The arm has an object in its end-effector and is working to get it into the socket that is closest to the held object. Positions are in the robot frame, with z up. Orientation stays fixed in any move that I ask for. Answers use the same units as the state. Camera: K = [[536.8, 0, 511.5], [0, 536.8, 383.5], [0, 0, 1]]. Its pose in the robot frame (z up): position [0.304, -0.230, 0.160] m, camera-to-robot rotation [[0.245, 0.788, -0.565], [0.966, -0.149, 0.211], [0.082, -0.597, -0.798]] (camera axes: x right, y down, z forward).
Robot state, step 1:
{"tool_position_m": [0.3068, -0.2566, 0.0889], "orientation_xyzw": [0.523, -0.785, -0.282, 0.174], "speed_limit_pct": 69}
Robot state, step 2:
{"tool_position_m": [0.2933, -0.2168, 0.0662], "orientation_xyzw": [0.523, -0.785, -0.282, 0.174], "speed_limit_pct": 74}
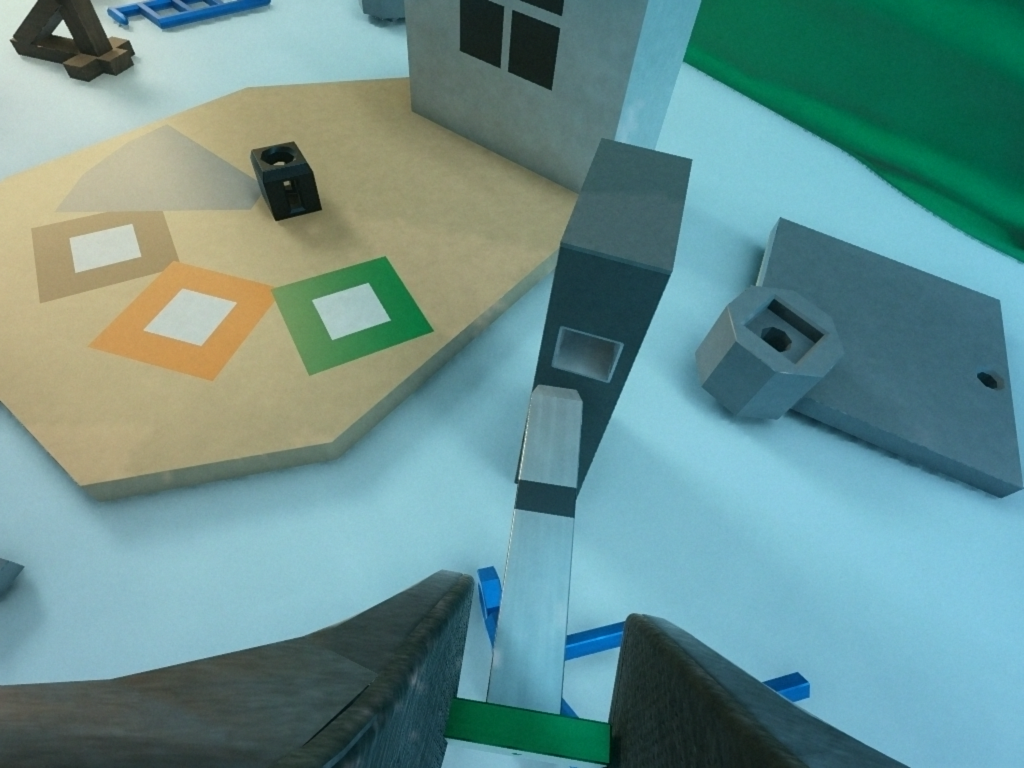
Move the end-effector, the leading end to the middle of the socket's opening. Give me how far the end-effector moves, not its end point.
[-0.0060, 0.0081, 0.0057]
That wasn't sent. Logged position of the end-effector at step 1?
[0.3068, -0.2566, 0.0889]
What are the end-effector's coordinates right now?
[0.2933, -0.2168, 0.0662]
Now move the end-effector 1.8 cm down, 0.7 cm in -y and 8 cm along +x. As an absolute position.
[0.3733, -0.2238, 0.0482]
